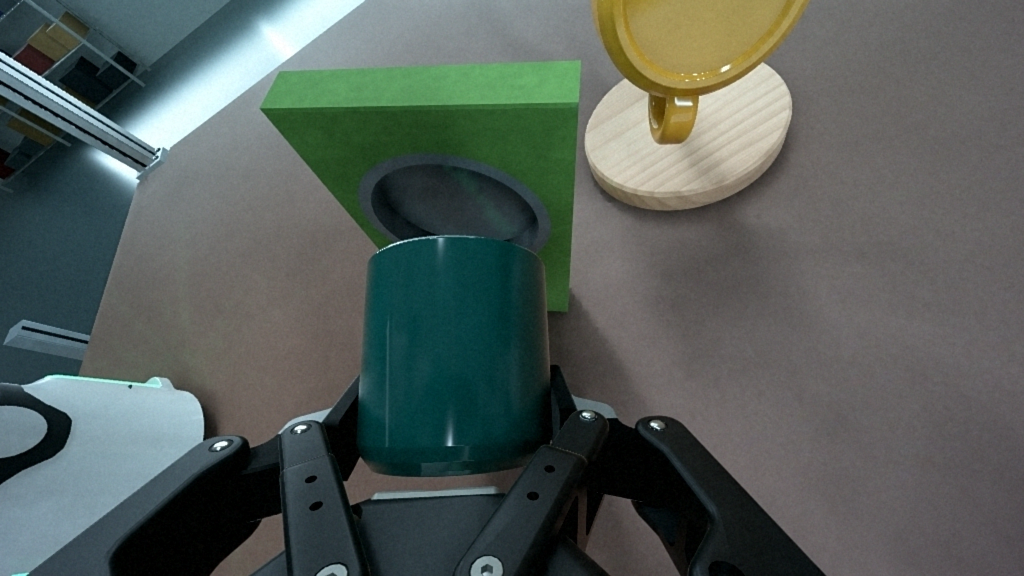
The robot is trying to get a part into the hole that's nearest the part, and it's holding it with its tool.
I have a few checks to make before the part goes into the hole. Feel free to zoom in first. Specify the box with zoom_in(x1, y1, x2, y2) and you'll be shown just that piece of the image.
zoom_in(180, 0, 740, 560)
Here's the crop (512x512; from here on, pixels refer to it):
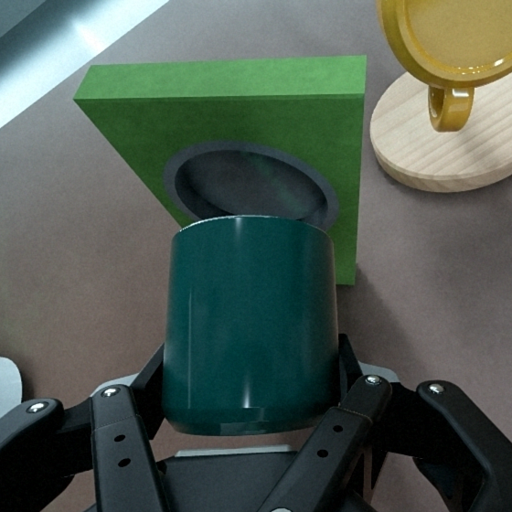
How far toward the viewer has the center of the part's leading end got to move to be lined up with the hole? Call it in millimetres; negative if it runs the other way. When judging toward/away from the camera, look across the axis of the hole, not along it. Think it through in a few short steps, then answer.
Leading end at (254, 247), hole at (252, 203)
Gap along the axis ≈ 26.7 mm
Pushed straight in, it lands at (264, 199)
Its miss has a component of 6.6 px toward the viewer
Scale that way ≈ 1.09 px/mm
Offset = 6.6 / 1.09 = 6.1 mm
=> -6.1
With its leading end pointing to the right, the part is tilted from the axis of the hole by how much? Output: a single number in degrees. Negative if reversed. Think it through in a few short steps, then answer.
Leading end at (254, 247)
50 mm back along its center line: (254, 360)
If it were straight, that would be at (233, 358)
The difference has a component of 21.2 px to the right
At about 2.45 px/mm, that's 21.2 / 2.45 = 8.7 mm
Its rear end leans asin(8.7 / 50) = 10° that way, so its leading end points to the left
=> -10
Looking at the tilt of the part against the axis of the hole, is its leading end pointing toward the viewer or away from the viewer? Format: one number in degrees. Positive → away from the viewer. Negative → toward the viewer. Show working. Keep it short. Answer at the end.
If it were straight, the part would be seen about 65° from end-on
It's seen about 70° from end-on
Its rear end leans 70 - 65 = 5° away from the viewer, so its leading end points toward the viewer
=> -5
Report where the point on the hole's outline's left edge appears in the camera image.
(174, 186)
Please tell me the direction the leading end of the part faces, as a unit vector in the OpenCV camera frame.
[-0.04, -0.96, 0.29]
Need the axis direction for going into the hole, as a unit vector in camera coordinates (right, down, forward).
[0.11, -0.91, 0.41]
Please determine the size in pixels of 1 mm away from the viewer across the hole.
1.1
